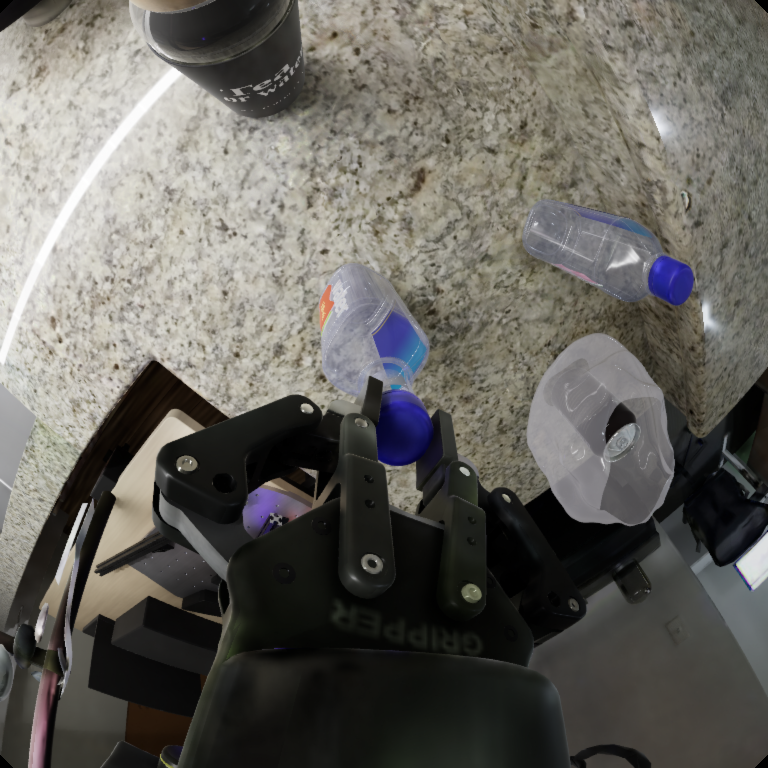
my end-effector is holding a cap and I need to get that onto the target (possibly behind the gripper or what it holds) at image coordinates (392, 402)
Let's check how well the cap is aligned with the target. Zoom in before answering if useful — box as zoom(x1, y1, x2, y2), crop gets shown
zoom(330, 360, 450, 480)
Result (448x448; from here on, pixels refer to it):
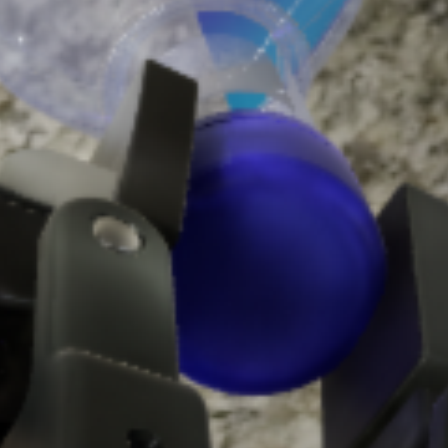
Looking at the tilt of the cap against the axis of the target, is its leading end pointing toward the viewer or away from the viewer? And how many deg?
Away, 19°
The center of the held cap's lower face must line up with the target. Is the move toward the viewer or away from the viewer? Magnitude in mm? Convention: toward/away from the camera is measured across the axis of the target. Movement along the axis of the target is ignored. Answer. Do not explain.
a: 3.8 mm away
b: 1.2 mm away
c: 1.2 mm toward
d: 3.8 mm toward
a
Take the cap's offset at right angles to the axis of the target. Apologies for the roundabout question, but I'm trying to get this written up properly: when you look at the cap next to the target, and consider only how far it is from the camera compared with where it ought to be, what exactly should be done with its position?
Move it farther from the camera
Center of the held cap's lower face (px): (244, 224)
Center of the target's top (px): (231, 157)
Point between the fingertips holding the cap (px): (266, 192)
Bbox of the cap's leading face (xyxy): [125, 108, 363, 333]
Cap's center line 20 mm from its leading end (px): (259, 282)
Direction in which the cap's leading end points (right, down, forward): [-0.06, -0.24, 0.97]
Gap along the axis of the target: 19.9 mm
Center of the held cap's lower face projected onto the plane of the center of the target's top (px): (217, 139)
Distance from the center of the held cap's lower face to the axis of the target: 3.9 mm
